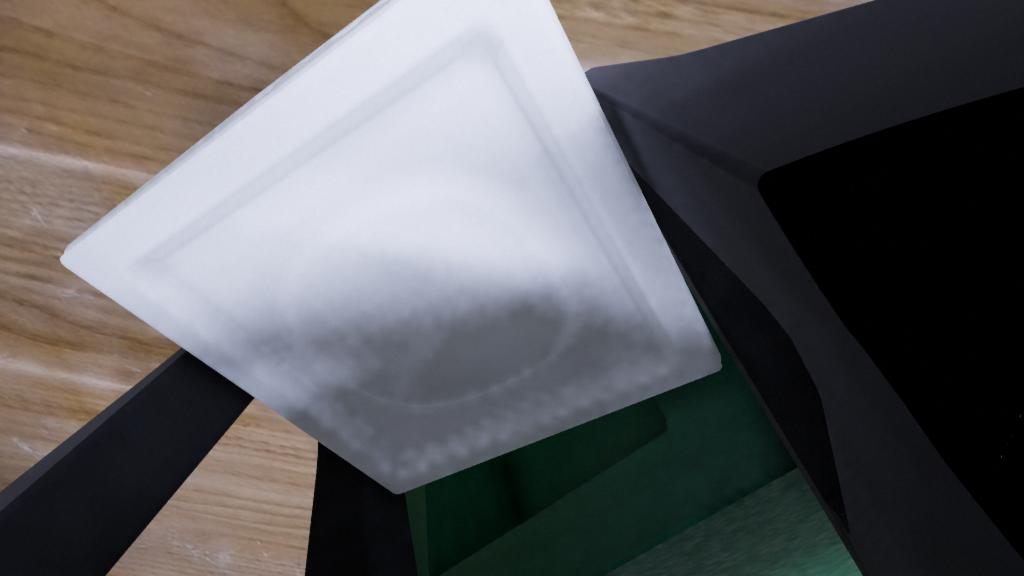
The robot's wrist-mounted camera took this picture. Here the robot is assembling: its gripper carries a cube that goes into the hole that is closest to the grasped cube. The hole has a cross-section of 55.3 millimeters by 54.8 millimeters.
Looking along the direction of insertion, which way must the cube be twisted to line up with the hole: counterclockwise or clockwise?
counterclockwise

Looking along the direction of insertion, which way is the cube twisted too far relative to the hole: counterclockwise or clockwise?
clockwise

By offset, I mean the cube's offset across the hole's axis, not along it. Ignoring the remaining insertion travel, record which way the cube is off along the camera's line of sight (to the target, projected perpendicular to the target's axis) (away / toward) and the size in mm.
Toward, 11.3 mm

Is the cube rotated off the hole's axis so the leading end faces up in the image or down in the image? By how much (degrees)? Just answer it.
11 deg down

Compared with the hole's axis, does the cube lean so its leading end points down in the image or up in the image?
down

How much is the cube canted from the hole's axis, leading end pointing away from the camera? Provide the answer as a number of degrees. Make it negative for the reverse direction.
+2

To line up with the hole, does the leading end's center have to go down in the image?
yes

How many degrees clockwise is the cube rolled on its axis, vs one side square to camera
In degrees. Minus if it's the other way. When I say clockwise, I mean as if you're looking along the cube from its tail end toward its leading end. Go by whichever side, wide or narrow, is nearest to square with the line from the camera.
+21
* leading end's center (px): (531, 318)
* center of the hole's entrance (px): (510, 391)
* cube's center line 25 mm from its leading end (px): (452, 216)
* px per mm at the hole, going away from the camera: 3.0
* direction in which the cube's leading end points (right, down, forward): [0.51, 0.67, 0.54]
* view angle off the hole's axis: 50 deg
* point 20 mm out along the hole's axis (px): (443, 348)
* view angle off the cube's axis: 53 deg
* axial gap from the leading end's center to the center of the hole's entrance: 15.1 mm
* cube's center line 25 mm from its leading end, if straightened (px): (430, 238)
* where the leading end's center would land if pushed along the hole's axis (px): (579, 355)
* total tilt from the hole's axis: 11 deg
